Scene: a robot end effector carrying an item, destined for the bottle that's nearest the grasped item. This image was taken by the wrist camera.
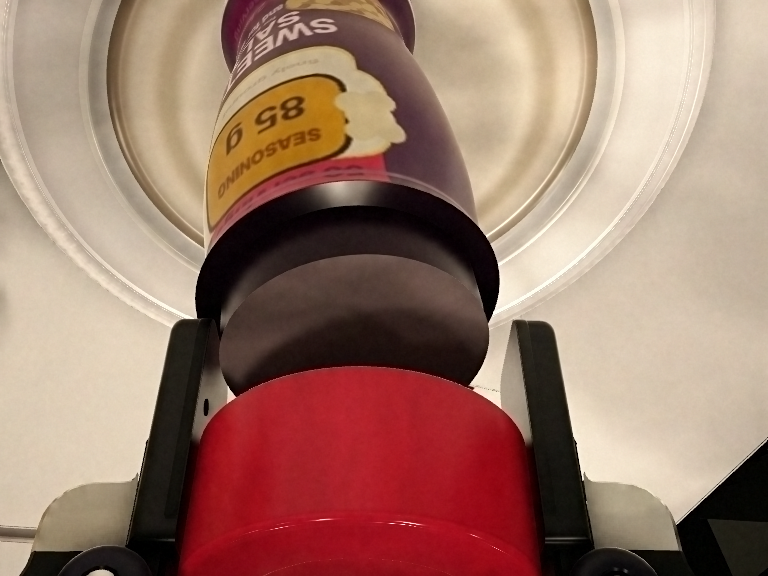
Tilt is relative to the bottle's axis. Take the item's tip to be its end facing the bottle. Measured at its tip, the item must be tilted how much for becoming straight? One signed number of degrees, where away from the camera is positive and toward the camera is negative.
+3°
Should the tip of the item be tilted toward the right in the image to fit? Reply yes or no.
no
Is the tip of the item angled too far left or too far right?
Too far right
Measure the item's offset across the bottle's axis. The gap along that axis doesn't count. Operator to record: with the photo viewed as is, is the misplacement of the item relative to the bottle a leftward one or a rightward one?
Leftward
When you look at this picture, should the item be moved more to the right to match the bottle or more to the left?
right
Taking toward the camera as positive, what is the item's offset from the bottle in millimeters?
-10 mm
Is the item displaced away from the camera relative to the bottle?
Yes
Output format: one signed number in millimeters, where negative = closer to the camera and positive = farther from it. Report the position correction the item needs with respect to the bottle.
-10
